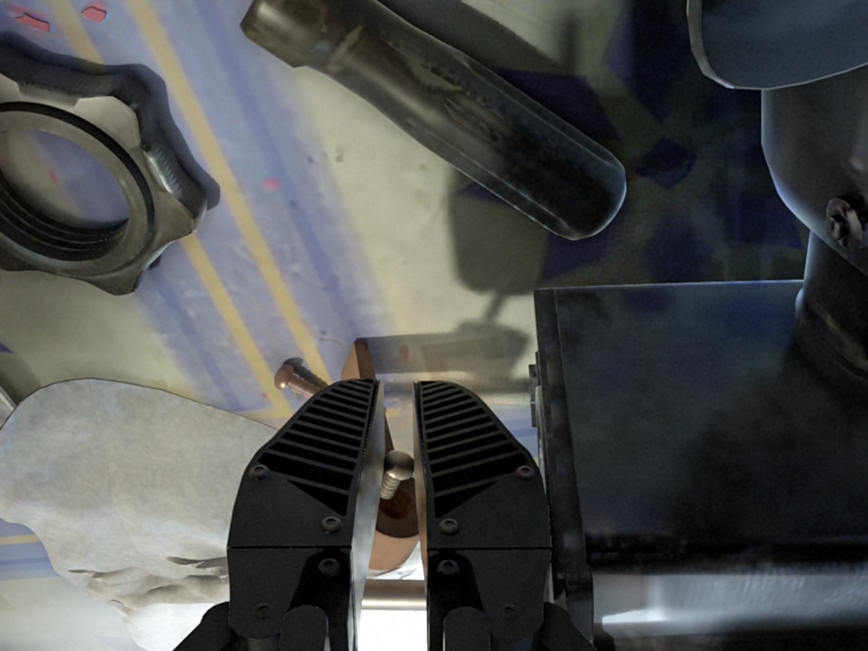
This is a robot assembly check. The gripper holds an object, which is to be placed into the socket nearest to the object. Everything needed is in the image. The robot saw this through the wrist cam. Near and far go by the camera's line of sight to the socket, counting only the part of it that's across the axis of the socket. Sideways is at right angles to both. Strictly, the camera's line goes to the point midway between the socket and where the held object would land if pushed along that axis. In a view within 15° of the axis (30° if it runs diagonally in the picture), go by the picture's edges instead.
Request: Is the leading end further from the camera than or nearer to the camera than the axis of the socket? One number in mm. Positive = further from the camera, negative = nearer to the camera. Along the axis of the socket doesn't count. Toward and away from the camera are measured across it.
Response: -2

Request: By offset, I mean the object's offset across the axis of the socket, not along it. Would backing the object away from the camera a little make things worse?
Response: No

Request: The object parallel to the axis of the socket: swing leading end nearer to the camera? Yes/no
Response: No

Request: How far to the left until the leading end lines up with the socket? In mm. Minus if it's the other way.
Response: -3

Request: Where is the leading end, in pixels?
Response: [382, 496]

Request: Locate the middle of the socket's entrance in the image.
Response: [394, 502]

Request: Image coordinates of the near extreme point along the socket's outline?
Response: [387, 516]

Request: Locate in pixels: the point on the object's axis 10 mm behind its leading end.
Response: [395, 472]

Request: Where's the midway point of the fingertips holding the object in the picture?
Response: [398, 415]

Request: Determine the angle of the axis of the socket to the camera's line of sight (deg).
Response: 38

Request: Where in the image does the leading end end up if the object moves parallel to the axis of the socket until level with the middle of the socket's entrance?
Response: [380, 501]

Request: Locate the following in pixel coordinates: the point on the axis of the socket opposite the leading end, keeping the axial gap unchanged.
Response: [397, 498]
